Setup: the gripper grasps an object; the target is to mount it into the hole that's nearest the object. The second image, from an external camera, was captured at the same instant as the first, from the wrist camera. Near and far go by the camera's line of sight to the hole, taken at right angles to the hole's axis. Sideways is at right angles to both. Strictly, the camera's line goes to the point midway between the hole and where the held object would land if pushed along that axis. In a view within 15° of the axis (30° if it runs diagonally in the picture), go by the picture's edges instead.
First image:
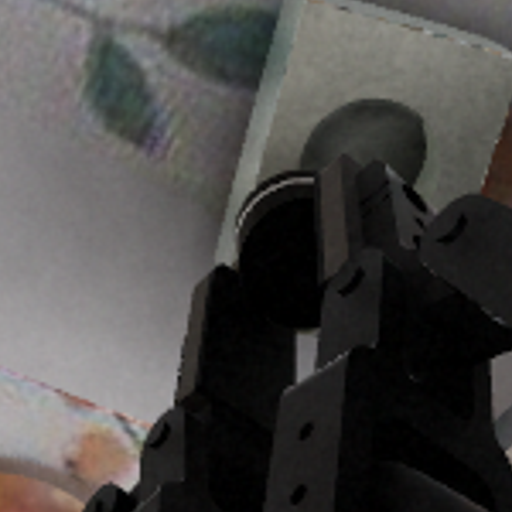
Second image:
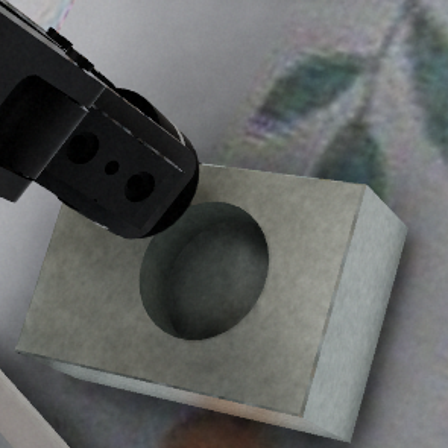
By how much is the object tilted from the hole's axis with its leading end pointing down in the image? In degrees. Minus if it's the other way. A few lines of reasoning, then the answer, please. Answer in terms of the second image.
Leading end at [148, 183]
10 mm back along its center line: [125, 166]
If it were straight, that would be at [125, 166]
The difference has a component of 0.3 px up in the image
At about 4.67 px/mm, that's 0.3 / 4.67 = 0.1 mm
Its back end leans asin(0.1 / 10) = 1° that way, so its leading end points down in the image
So: 1
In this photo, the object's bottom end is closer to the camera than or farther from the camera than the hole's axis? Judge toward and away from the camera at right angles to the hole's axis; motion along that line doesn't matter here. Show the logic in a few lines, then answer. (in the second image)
The second image: leading end at [148, 183], hole at [202, 269]
The first image: leading end at [297, 228], hole at [371, 168]
Let g be the gap along the axis, d the offset away from the second image's camera, and s the offset downward in the second image
s ≈ -8.6 mm
In the second image it looks 20.5 mm out along the axis: 0.55 g + 0.84 d + 0.02 s = 20.5
In the first image it looks -19.9 mm across the axis (right is positive): -0.94 d + 0.34 s = -19.9
Solving: g = 10.0 mm, d = 18.1 mm
So: farther
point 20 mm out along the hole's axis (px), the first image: [391, 199]
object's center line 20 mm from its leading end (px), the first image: [311, 265]
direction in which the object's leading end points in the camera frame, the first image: [-0.19, -0.42, 0.89]
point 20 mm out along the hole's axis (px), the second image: [158, 240]
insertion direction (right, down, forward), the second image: [0.41, 0.29, 0.86]
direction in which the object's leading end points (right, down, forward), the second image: [0.40, 0.29, 0.87]
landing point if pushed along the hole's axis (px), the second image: [170, 200]
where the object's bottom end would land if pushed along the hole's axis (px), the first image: [291, 210]
